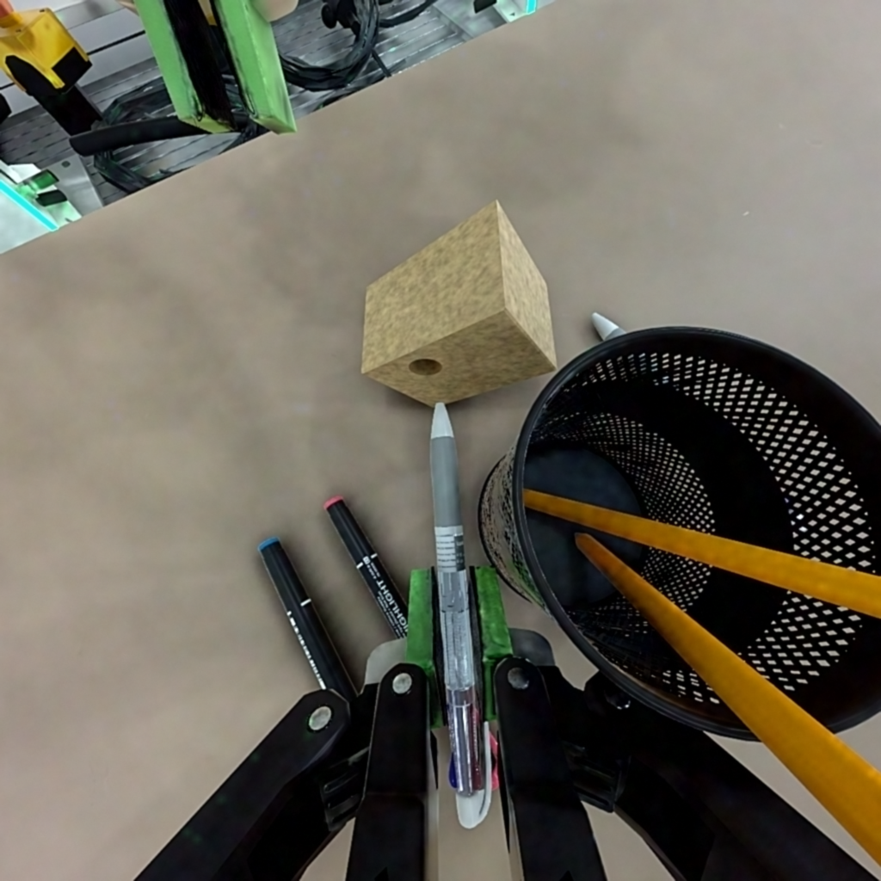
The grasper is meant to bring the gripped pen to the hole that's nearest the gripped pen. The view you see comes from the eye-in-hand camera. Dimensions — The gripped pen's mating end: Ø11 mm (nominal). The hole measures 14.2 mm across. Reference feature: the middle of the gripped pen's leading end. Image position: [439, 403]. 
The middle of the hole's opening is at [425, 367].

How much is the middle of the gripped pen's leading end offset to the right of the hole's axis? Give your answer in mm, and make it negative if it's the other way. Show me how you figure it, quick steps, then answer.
Leading end at [439, 403], hole at [425, 367]
Gap along the axis ≈ 14.3 mm
Pushed straight in, it lands at [439, 373]
Its miss has a component of 14.1 px to the right
Scale that way ≈ 2.33 px/mm
Offset = 14.1 / 2.33 = 6.1 mm
Answer: 6.1
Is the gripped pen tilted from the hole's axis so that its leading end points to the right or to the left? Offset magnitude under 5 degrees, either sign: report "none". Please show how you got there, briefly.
Leading end at [439, 403]
50 mm back along its center line: [448, 525]
If it were straight, that would be at [441, 525]
The difference has a component of 6.7 px to the right
At about 2.6 px/mm, that's 6.7 / 2.6 = 2.6 mm
Its rear end leans asin(2.6 / 50) = 3° that way, so its leading end points to the left
Answer: none
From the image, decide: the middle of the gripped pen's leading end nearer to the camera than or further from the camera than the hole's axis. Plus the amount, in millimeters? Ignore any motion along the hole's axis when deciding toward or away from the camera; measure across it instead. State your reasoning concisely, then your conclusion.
Leading end at [439, 403], hole at [425, 367]
Gap along the axis ≈ 14.3 mm
Pushed straight in, it lands at [439, 373]
Its miss has a component of 5.6 px further from the camera
Scale that way ≈ 1.14 px/mm
Offset = 5.6 / 1.14 = 4.9 mm
Answer: 4.9 mm further
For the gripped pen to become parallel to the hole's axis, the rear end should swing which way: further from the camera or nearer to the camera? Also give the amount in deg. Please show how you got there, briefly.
If it were straight, the gripped pen would be seen about 67° from end-on
It's seen about 71° from end-on
Its rear end leans 71 - 67 = 4° further from the camera, so its leading end points nearer to the camera
Answer: 4 degrees nearer
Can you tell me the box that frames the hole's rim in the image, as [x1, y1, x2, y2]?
[408, 358, 442, 375]
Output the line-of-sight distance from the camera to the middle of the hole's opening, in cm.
13.9 cm
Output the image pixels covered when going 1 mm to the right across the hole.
2.4
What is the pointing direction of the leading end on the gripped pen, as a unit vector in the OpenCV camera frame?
[-0.06, -0.97, 0.22]
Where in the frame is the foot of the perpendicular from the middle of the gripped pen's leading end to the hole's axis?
[425, 398]
